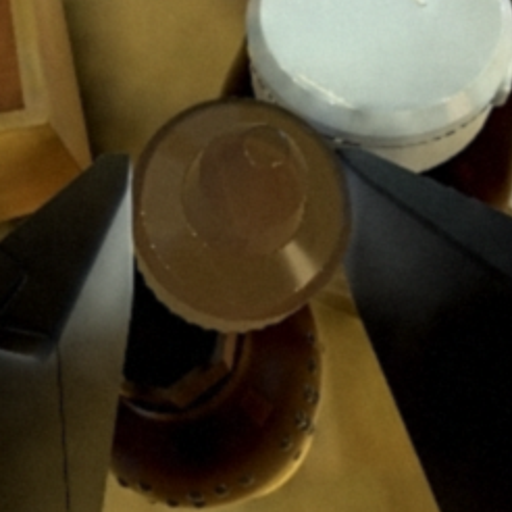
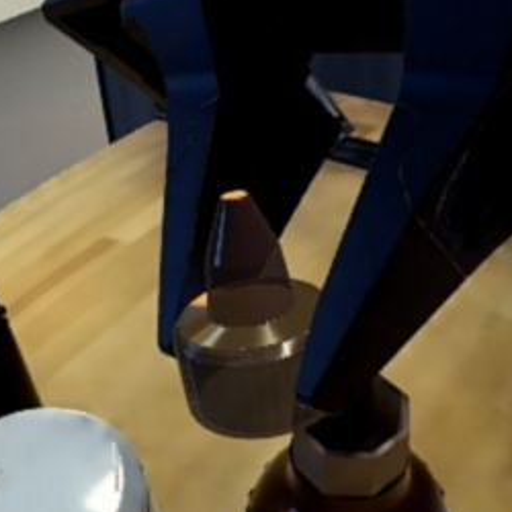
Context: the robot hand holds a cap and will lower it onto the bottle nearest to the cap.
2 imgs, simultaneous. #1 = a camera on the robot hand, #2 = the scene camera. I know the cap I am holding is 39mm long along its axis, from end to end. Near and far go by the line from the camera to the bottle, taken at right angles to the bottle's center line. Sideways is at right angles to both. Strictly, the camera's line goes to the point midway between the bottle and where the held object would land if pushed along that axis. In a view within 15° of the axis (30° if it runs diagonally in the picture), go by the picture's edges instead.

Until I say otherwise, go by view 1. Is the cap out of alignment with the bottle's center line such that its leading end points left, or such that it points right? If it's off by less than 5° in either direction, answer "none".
Left
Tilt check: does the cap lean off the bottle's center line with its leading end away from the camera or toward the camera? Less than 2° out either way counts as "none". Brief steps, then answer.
Leading end at (229, 225)
30 mm back along its center line: (255, 170)
If it were straight, that would be at (206, 145)
The difference has a component of 42.7 px toward the camera
At about 8.04 px/mm, that's 42.7 / 8.04 = 5.3 mm
Its rear end leans asin(5.3 / 30) = 10° that way, so its leading end points away from the camera
Final answer: Away
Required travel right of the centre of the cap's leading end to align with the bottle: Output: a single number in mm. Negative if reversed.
-16.2
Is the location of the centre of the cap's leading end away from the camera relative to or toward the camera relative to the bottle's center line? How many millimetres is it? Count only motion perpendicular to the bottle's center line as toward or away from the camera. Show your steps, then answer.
View 1: leading end at (229, 225), bottle at (155, 311)
View 2: leading end at (266, 389), bottle at (351, 411)
Let g be the gap along the axis, d the offset away from view 1's camera, and s the offset to the right in view 1
s ≈ 16.2 mm
In view 1 it looks 1.5 mm out along the axis: 0.27 g + 0.93 d - 0.24 s = 1.5
In view 2 it looks 3.5 mm out along the axis: 0.66 g - 0.75 d + 0.08 s = 3.5
Solving: g = 7.5 mm, d = 3.6 mm
Final answer: 3.6 mm away
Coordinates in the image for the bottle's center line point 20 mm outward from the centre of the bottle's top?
(127, 279)
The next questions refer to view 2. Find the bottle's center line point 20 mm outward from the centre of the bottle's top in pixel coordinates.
(354, 336)
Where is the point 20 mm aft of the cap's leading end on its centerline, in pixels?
(250, 296)
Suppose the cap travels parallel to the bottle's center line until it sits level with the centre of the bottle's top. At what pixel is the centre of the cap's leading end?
(268, 414)
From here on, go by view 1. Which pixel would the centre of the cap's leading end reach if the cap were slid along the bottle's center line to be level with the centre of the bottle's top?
(234, 240)
